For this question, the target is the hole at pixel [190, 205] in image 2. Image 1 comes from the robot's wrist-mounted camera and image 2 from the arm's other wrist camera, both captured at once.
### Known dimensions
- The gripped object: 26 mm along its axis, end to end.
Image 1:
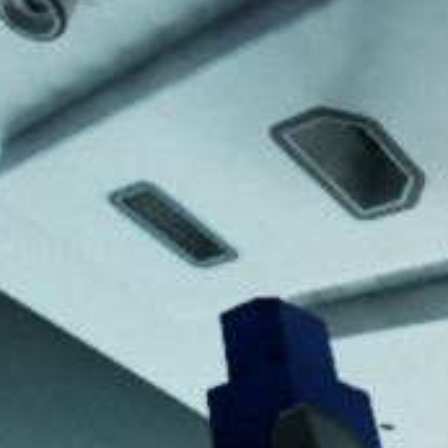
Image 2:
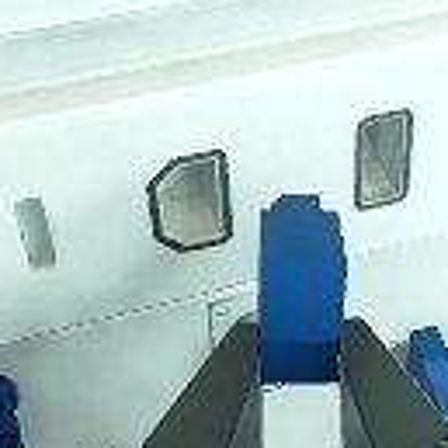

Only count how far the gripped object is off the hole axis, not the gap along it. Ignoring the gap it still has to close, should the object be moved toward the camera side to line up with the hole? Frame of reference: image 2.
No
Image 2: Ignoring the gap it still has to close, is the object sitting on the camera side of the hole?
Yes
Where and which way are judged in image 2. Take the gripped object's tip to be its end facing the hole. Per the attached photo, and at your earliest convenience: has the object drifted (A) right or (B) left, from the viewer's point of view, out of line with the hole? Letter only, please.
A
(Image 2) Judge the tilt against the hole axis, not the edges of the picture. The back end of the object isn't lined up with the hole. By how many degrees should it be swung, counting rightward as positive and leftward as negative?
+10°
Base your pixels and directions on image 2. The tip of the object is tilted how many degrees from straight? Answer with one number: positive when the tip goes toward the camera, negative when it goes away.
-19°
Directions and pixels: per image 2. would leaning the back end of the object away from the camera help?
yes
